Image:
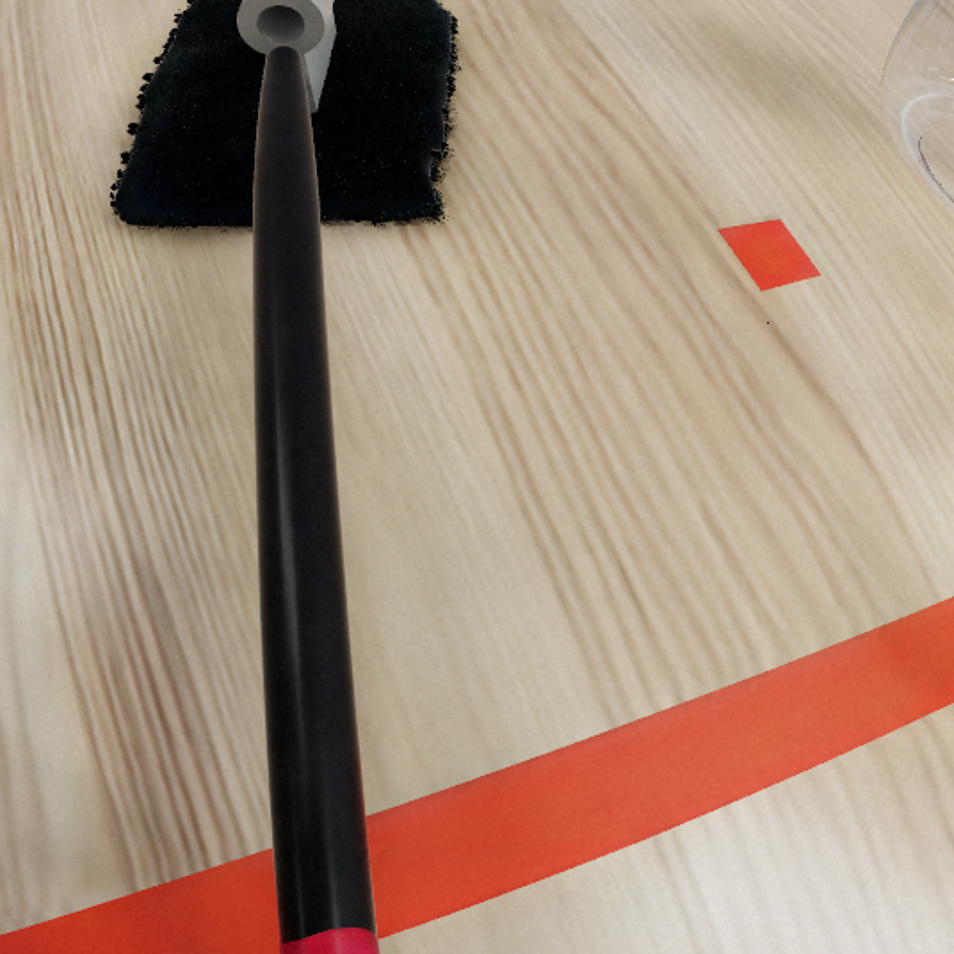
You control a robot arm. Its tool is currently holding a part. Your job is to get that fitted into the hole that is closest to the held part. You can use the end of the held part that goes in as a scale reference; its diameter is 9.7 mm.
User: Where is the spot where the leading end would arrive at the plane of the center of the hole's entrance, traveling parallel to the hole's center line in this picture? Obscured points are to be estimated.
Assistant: (290, 33)
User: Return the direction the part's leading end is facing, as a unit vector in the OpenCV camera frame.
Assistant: [-0.10, -0.94, 0.31]
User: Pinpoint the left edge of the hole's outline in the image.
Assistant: (257, 18)
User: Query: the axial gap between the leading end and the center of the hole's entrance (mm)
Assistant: 9 mm
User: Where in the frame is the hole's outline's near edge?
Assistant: (286, 6)
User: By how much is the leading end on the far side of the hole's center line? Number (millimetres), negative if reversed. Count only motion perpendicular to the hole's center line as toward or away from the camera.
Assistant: 2
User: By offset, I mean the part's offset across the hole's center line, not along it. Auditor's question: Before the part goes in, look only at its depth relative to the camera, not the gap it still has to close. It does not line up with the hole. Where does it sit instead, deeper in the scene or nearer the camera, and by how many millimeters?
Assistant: Deeper in the scene, 2 mm
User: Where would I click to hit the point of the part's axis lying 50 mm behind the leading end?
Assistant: (285, 198)
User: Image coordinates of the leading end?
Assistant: (283, 54)
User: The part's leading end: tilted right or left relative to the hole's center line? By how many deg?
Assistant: Left, 8.8 degrees
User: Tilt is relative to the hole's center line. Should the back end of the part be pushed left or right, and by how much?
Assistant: Left, 8.8°
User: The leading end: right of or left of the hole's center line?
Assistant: Right
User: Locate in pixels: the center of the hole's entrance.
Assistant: (280, 24)
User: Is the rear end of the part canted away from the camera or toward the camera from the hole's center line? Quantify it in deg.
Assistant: Toward, 6.3 degrees
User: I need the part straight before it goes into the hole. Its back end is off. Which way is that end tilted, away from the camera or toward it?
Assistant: Toward the camera.
